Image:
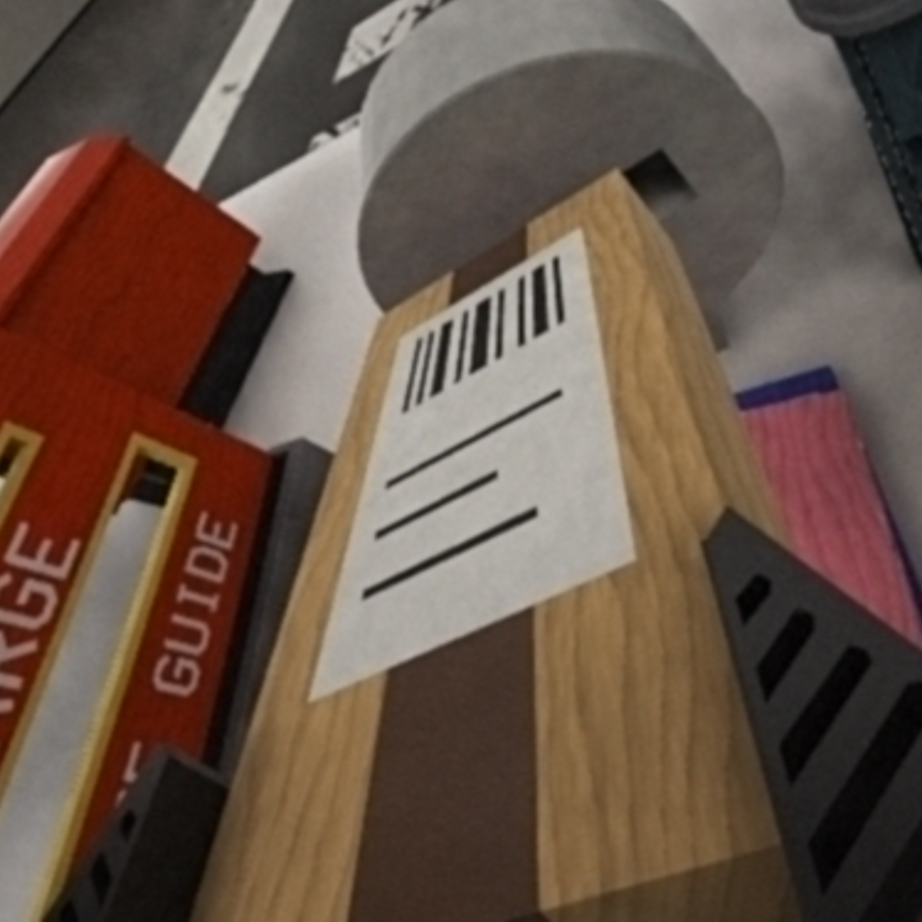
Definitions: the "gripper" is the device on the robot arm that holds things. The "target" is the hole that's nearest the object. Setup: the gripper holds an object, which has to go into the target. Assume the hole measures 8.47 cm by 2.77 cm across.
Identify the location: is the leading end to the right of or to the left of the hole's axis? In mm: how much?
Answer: Left, 19.8 mm
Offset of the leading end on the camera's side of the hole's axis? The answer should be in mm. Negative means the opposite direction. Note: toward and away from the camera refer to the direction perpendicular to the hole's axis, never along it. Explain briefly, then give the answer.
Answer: Leading end at (518, 281), hole at (572, 239)
Gap along the axis ≈ 32.7 mm
Pushed straight in, it lands at (500, 205)
Its miss has a component of 51.8 px nearer to the camera
Scale that way ≈ 2.17 px/mm
Offset = 51.8 / 2.17 = 23.9 mm
Answer: 23.9
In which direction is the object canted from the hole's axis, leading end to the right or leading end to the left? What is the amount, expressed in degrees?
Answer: Right, 6°
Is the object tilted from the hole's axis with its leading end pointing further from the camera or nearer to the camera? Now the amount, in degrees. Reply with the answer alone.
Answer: Further, 16°
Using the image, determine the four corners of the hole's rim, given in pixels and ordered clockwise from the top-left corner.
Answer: (450, 280), (661, 147), (699, 196), (497, 317)
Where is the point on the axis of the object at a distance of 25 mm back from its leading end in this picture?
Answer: (517, 337)
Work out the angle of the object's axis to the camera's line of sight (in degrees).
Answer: 33°
